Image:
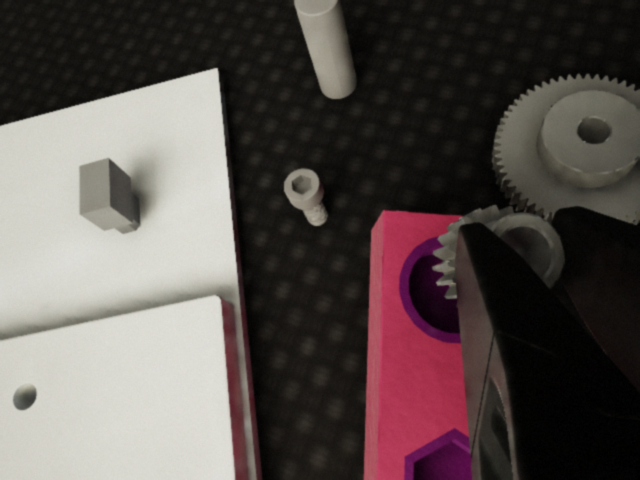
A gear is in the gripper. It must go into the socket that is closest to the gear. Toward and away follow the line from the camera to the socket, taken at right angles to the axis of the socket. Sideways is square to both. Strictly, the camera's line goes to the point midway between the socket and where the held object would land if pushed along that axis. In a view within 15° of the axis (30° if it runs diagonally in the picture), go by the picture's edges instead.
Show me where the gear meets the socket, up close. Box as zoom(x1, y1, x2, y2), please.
zoom(310, 170, 570, 430)
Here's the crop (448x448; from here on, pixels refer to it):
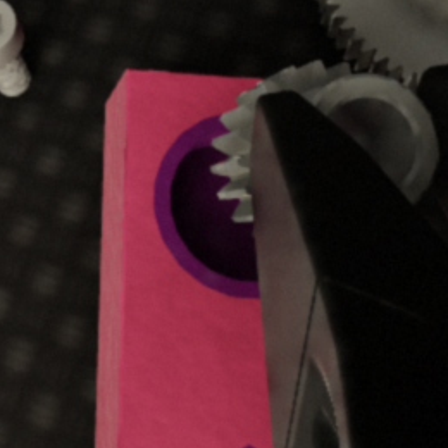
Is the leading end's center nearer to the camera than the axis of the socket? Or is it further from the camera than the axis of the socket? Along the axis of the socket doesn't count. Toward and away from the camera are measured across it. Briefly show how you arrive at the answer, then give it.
Leading end at (295,162), socket at (246,203)
Gap along the axis ≈ 32.0 mm
Pushed straight in, it lands at (223,204)
Its miss has a component of 20.3 px nearer to the camera
Scale that way ≈ 5.86 px/mm
Offset = 20.3 / 5.86 = 3.5 mm
So: nearer
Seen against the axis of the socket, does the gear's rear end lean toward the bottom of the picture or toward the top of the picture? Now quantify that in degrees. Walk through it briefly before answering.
Leading end at (295,162)
20 mm back along its center line: (369,145)
If it were straight, that would be at (363,122)
The difference has a component of 22.6 px toward the bottom of the picture
At about 9.53 px/mm, that's 22.6 / 9.53 = 2.4 mm
Its rear end leans asin(2.4 / 20) = 7° that way, so its leading end points toward the top of the picture
So: 7 deg down
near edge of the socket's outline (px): (181,239)
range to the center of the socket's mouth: 15.4 cm
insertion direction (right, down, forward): [-0.07, 0.26, 0.96]
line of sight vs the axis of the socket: 21 deg
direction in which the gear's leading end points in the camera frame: [-0.09, 0.14, 0.99]
